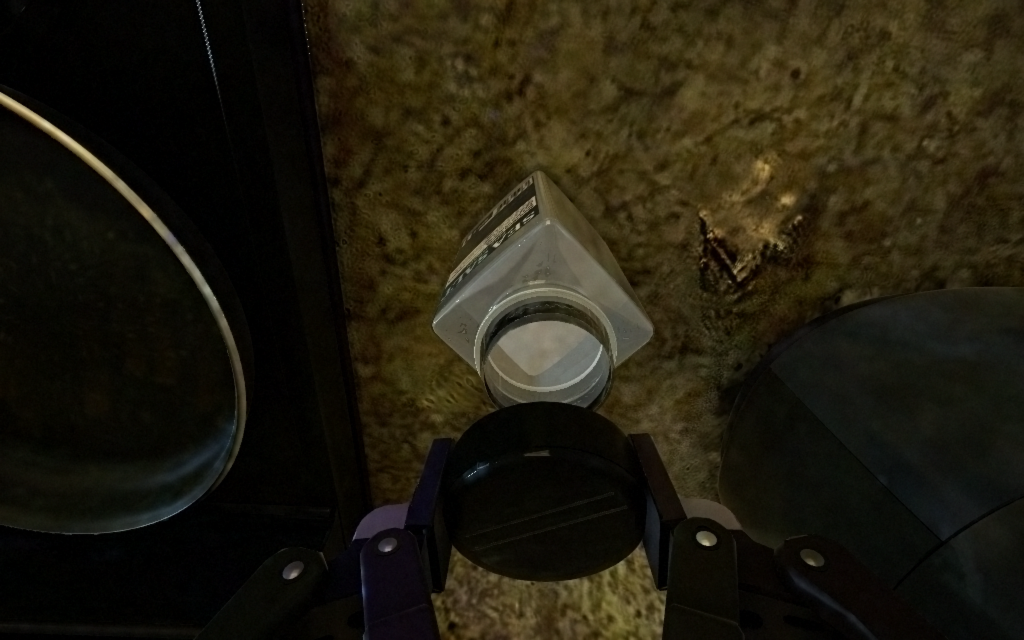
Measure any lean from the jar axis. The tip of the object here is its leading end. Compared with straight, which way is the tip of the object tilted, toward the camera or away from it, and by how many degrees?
Toward the camera, 5°

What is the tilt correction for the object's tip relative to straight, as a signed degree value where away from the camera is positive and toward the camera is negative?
+5°

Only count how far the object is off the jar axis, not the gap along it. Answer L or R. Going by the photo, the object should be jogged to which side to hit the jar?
R

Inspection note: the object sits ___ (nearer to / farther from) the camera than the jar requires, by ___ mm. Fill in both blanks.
Farther from, 8.6 mm

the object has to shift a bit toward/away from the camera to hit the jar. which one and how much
toward, 8.6 mm

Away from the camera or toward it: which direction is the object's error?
Away from the camera.
